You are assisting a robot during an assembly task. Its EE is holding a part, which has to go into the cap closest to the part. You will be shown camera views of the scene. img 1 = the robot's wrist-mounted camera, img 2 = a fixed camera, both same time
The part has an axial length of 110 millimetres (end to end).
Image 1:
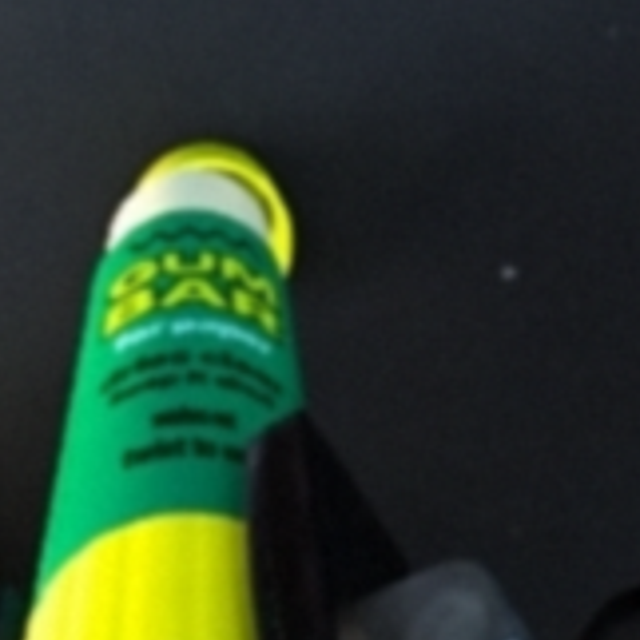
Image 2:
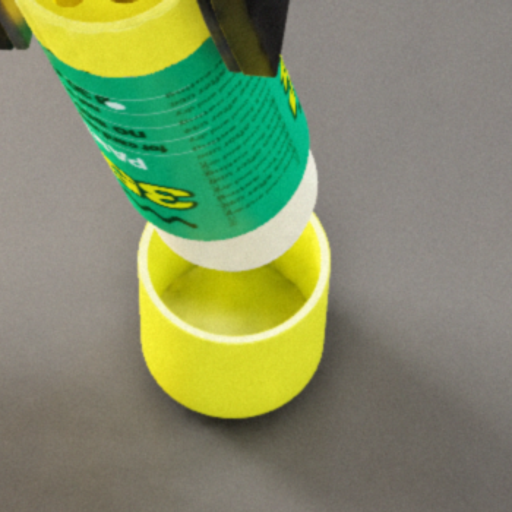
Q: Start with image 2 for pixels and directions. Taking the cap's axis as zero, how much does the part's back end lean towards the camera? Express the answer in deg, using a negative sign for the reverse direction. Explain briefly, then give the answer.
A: Leading end at (236, 197)
50 mm back along its center line: (182, 87)
If it were straight, that would be at (240, 30)
The difference has a component of 52.9 px nearer to the camera
At about 5.93 px/mm, that's 52.9 / 5.93 = 8.9 mm
Its back end leans asin(8.9 / 50) = 10° that way, so its leading end points further from the camera
Answer: +10
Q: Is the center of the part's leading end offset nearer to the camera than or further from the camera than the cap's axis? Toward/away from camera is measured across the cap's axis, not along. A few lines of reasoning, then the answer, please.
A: Leading end at (236, 197), cap at (234, 258)
Gap along the axis ≈ 11.2 mm
Pushed straight in, it lands at (235, 231)
Its miss has a component of 27.0 px further from the camera
Scale that way ≈ 5.53 px/mm
Offset = 27.0 / 5.53 = 4.9 mm
Answer: Further
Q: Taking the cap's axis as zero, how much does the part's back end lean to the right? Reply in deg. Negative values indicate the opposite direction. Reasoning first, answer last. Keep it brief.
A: Leading end at (236, 197)
50 mm back along its center line: (182, 87)
If it were straight, that would be at (240, 30)
The difference has a component of 55.9 px to the left
At about 6.92 px/mm, that's 55.9 / 6.92 = 8.1 mm
Its back end leans asin(8.1 / 50) = 9° that way, so its leading end points to the right
Answer: -9
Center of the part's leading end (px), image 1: (191, 235)
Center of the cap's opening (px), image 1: (207, 244)
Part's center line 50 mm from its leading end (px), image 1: (188, 397)
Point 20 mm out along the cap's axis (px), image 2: (235, 197)
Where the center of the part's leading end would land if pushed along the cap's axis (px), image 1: (191, 223)
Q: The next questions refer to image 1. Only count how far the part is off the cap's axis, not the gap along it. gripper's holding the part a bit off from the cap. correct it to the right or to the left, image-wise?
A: to the right
